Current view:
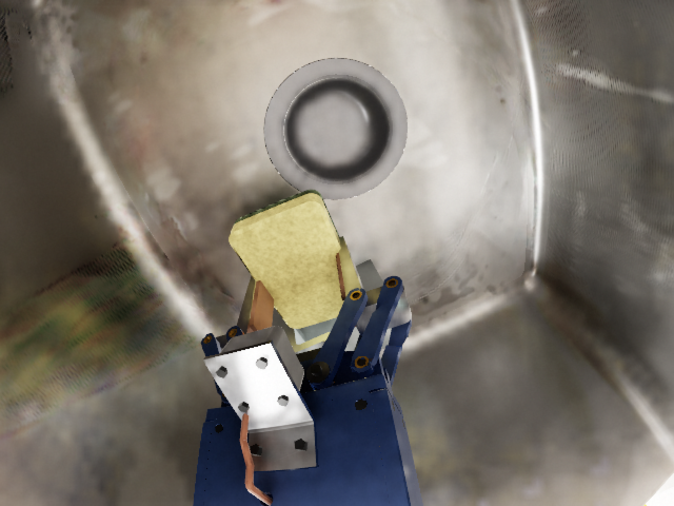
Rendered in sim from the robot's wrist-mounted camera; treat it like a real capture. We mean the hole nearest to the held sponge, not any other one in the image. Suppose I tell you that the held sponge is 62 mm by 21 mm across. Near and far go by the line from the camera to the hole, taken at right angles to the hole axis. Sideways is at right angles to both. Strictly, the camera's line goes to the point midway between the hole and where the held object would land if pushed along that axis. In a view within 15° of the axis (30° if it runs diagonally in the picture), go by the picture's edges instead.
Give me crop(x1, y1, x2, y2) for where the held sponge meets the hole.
crop(210, 170, 420, 380)
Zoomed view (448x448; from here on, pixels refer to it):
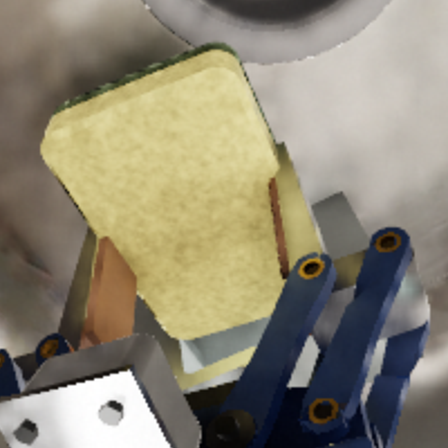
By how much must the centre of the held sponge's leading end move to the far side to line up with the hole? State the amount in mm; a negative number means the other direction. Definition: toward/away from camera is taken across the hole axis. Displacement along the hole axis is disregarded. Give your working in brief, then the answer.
Leading end at (251, 303), hole at (259, 319)
Gap along the axis ≈ 3.3 mm
Pushed straight in, it lands at (254, 309)
Its miss has a component of 11.1 px to the far side
Scale that way ≈ 1.8 px/mm
Offset = 11.1 / 1.8 = 6.2 mm
So: -6.2
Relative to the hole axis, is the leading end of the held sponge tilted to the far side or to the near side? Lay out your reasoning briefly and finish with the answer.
If it were straight, the held sponge would be seen about 50° from end-on
It's seen about 46° from end-on
Its rear end leans 50 - 46 = 4° to the near side, so its leading end points to the far side
So: Far side
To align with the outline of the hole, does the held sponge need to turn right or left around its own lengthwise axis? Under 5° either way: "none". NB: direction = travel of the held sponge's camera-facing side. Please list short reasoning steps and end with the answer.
Across its leading end, its midline runs from (181, 324) to (324, 279)
Matched to the hole, that would run from (182, 332) to (322, 272)
So it's rolled about 8° left
So: Right
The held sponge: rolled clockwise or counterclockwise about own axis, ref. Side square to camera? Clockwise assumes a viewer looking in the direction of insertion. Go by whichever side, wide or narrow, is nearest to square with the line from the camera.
Clockwise
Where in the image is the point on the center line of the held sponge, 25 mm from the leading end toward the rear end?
(224, 257)
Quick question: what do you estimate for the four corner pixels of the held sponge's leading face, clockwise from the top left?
(181, 305), (320, 260), (328, 300), (181, 345)
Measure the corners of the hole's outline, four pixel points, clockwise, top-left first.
(179, 332), (331, 263), (349, 302), (184, 375)
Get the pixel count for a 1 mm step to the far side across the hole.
1.8
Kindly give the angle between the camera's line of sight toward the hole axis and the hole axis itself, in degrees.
48
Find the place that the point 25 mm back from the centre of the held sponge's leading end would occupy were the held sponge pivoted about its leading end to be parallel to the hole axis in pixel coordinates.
(222, 255)
